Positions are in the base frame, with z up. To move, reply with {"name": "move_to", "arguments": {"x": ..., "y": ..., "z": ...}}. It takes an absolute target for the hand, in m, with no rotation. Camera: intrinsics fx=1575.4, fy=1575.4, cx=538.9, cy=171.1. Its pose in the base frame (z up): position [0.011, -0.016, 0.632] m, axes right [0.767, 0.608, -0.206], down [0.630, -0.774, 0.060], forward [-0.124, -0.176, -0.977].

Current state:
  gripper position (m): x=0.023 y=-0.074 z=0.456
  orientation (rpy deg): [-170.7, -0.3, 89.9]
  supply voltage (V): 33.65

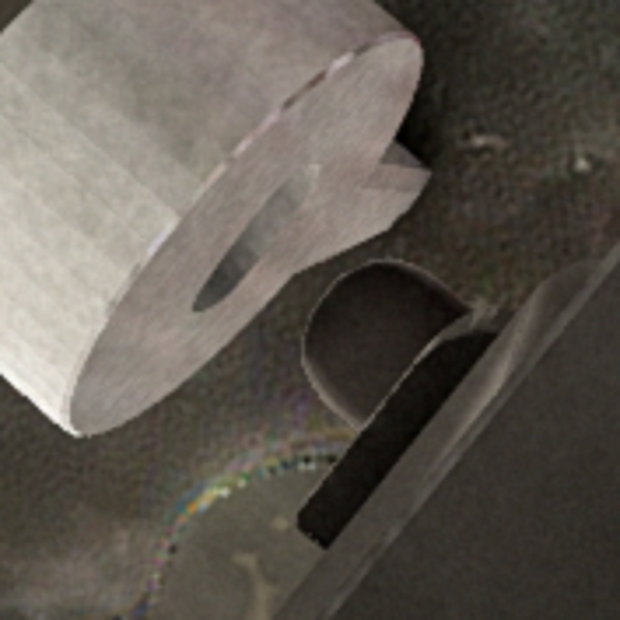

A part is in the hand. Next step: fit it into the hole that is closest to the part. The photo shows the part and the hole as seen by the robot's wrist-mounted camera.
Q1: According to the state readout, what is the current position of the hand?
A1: x=0.023 y=-0.074 z=0.456
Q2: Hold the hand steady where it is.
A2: {"name": "move_to", "arguments": {"x": 0.023, "y": -0.074, "z": 0.456}}
